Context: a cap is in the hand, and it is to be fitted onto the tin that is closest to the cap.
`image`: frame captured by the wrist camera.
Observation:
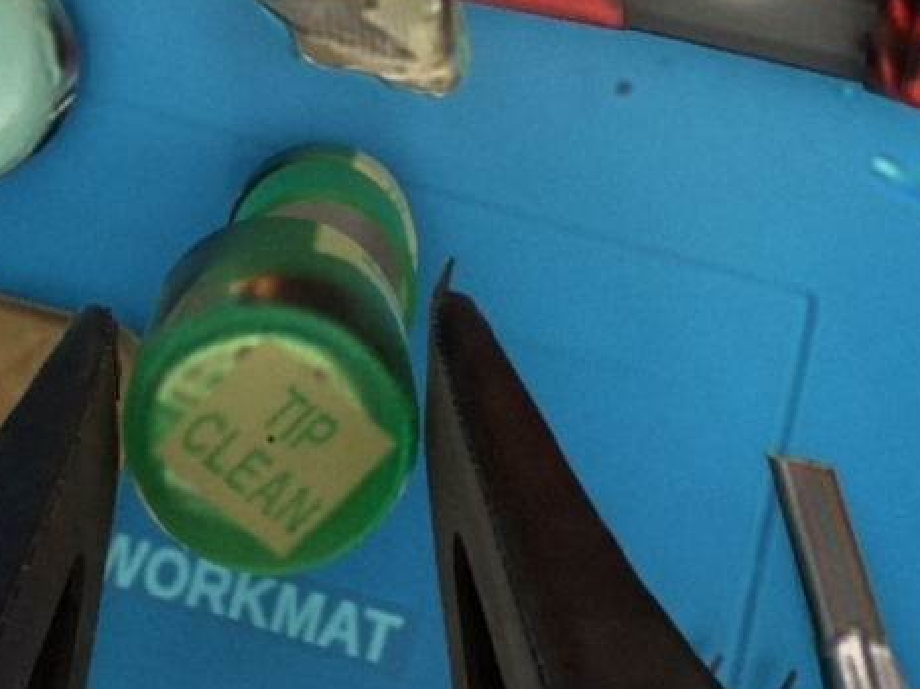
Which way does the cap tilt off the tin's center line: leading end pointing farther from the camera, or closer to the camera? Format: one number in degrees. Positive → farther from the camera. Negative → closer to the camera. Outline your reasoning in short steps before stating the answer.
If it were straight, the cap would be seen about 25° from end-on
It's seen about 29° from end-on
Its back end leans 29 - 25 = 4° farther from the camera, so its leading end points closer to the camera
=> -4
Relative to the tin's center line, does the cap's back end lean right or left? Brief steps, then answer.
Leading end at x=275, y=343
10 mm back along its center line: x=272, y=395
If it were straight, that would be at x=268, y=388
The difference has a component of 5.5 px right
At about 9.54 px/mm, that's 5.5 / 9.54 = 0.6 mm
Its back end leans asin(0.6 / 10) = 3° that way, so its leading end points left
=> Right
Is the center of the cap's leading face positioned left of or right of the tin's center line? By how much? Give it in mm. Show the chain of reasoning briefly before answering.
Leading end at x=275, y=343, tin at x=316, y=291
Gap along the axis ≈ 13.4 mm
Pushed straight on, it lands at x=283, y=295
Its miss has a component of 32.3 px left
Scale that way ≈ 7.67 px/mm
Offset = 32.3 / 7.67 = 4.2 mm
=> Left, 4.2 mm
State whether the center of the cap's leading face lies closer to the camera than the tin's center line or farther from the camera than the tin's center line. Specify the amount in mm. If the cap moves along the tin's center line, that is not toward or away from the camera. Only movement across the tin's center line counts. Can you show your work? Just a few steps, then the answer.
Leading end at x=275, y=343, tin at x=316, y=291
Gap along the axis ≈ 13.4 mm
Pushed straight on, it lands at x=283, y=295
Its miss has a component of 8.6 px farther from the camera
Scale that way ≈ 7.87 px/mm
Offset = 8.6 / 7.87 = 1.1 mm
=> Farther, 1.1 mm
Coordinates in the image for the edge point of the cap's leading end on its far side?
x=259, y=470
